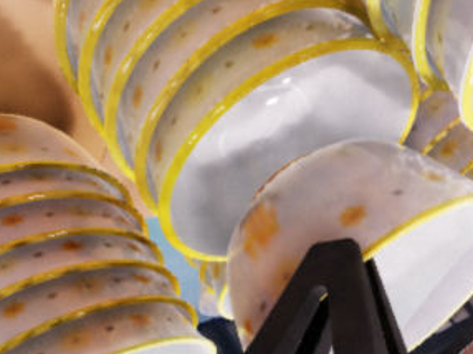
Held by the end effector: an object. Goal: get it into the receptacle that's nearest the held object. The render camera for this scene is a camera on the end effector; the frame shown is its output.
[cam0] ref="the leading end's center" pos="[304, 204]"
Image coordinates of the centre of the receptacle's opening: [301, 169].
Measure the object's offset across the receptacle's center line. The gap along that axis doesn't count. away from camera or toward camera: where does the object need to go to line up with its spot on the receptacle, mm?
toward camera, 15.2 mm
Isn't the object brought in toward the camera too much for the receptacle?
No
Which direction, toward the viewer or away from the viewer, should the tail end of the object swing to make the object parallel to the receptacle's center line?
Away
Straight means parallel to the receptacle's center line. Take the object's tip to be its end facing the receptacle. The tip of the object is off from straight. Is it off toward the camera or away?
away
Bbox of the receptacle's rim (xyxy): [170, 51, 413, 253]
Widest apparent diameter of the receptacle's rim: 281 px
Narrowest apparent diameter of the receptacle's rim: 144 px
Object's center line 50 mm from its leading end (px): [371, 286]
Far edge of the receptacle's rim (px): [331, 214]
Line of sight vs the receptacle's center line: 60.8°
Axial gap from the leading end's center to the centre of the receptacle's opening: 6.4 mm
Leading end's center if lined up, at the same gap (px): [309, 180]
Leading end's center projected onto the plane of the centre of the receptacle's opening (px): [297, 193]
